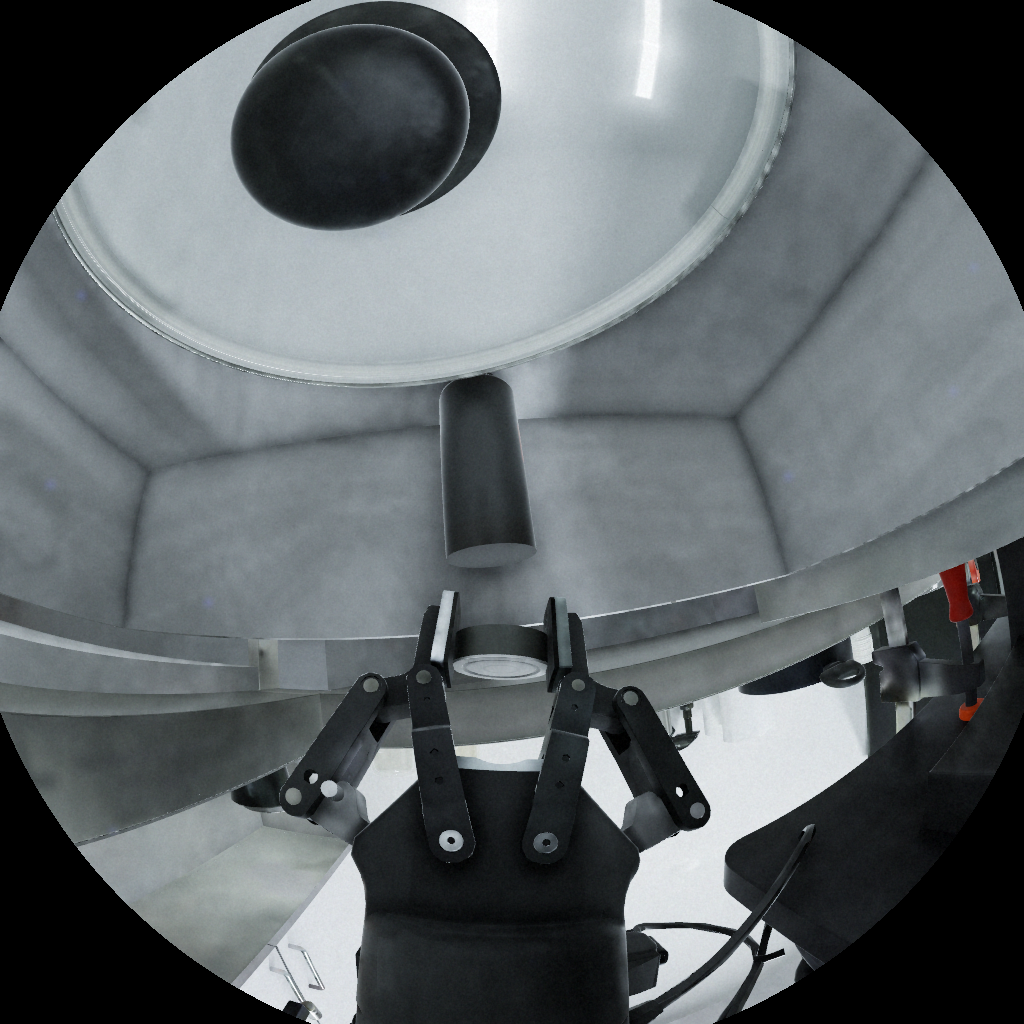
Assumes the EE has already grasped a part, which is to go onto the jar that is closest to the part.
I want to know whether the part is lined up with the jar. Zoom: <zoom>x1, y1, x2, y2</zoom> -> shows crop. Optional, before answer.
<zoom>390, 480, 600, 690</zoom>
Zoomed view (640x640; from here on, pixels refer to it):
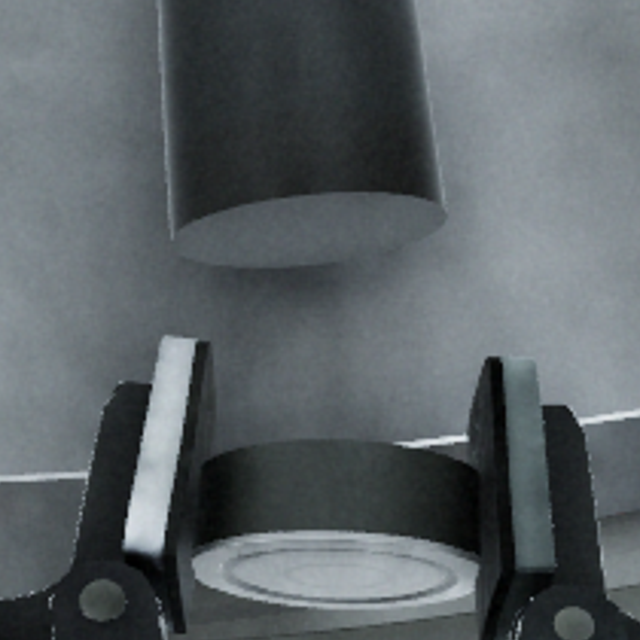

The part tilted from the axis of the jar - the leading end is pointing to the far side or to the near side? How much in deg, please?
16° to the far side

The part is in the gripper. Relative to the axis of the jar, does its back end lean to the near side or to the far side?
near side

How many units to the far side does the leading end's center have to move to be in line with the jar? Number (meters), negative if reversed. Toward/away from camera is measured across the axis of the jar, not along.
0.0000

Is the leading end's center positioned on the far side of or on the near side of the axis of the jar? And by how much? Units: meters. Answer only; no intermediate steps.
0.0000 m
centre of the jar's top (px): (309,234)
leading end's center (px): (341,489)
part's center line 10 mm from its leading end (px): (339,557)
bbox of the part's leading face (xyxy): [195, 439, 487, 529]
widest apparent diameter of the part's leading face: 292 px
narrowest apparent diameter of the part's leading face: 89 px
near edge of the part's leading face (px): (342,439)
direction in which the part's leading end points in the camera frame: [0.02, -0.80, 0.61]
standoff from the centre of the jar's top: 0.0372 m
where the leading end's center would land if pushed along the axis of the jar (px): (312,233)
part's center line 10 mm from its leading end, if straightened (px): (349,559)
